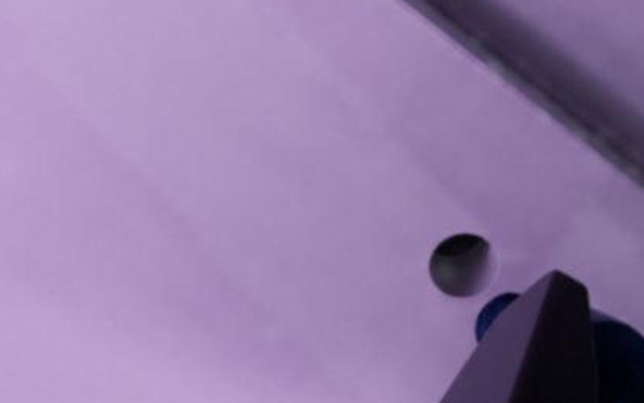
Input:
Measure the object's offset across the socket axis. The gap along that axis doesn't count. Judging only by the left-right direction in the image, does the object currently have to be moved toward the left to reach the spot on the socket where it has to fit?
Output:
Yes

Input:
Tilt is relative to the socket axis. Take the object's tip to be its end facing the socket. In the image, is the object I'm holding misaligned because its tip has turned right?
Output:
No

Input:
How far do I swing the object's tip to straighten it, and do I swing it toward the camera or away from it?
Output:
10°, toward the camera

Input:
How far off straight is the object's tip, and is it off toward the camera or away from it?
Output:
10°, away from the camera

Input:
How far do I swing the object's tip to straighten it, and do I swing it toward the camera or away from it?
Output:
10°, toward the camera

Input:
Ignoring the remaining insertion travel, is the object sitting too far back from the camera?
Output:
No.

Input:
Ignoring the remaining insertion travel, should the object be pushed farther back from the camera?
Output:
Yes.

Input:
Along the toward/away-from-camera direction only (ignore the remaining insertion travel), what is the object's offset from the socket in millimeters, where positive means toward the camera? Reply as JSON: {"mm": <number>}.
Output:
{"mm": 1}
